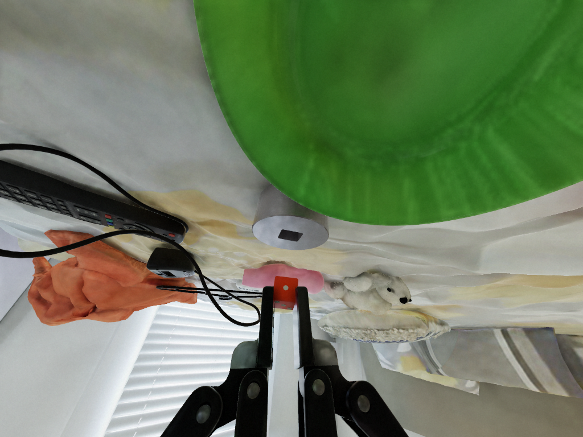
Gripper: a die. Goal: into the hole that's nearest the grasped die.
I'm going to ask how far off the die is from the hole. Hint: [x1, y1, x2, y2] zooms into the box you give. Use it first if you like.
[250, 200, 360, 310]
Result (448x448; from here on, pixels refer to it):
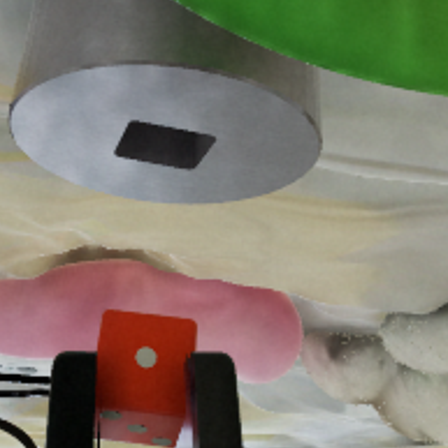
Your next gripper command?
Tilt the die's back end 14° further from the camera, pivoting on its leading end. Turn it 10° clockwise, as seen from its back end. Move the die 0.2 cm nearer to the camera. Then guide it straight in.
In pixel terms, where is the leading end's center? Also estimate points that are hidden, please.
(147, 332)
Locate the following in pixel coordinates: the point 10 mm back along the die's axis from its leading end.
(141, 392)
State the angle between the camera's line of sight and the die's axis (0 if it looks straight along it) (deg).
64
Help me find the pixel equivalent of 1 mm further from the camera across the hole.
2.3
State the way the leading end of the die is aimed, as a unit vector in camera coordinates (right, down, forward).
[0.08, -0.70, 0.71]
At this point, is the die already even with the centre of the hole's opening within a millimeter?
No
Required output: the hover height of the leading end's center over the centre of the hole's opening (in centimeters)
3.3
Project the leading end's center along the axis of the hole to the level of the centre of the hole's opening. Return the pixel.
(164, 151)
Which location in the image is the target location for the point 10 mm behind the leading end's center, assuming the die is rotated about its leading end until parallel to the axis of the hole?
(141, 396)
